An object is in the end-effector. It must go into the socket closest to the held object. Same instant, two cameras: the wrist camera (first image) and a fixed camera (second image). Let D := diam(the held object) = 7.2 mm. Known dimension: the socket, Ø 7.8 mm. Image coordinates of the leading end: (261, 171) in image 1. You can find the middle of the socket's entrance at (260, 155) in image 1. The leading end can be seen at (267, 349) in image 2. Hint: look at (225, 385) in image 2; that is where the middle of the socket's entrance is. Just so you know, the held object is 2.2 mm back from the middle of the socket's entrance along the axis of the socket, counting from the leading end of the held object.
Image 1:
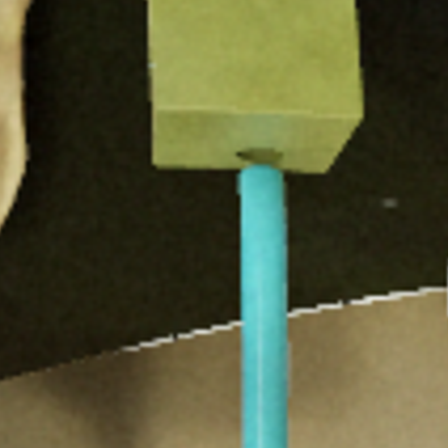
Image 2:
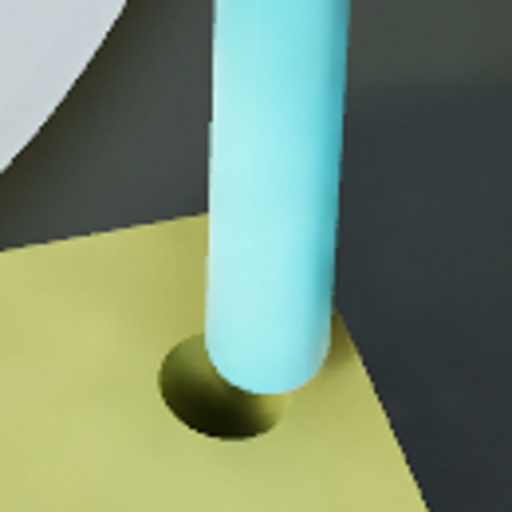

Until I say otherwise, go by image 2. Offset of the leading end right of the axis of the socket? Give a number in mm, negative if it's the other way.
1.8
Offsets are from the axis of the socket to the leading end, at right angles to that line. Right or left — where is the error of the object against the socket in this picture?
Right
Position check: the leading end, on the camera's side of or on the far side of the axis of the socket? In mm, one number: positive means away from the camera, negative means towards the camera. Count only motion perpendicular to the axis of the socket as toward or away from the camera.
1.6
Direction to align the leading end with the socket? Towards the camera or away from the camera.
Towards
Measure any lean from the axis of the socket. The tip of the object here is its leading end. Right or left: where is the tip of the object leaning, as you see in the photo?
right
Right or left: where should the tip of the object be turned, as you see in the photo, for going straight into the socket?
left
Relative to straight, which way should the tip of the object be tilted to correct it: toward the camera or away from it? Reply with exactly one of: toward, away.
toward
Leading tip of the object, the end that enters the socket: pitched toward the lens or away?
Away
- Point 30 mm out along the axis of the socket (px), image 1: (264, 325)
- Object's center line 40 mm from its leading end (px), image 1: (265, 393)
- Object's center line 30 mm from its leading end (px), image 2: (280, 45)
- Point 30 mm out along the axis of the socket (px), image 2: (312, 58)
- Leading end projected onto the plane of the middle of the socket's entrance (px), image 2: (261, 372)
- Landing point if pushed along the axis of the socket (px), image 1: (261, 159)
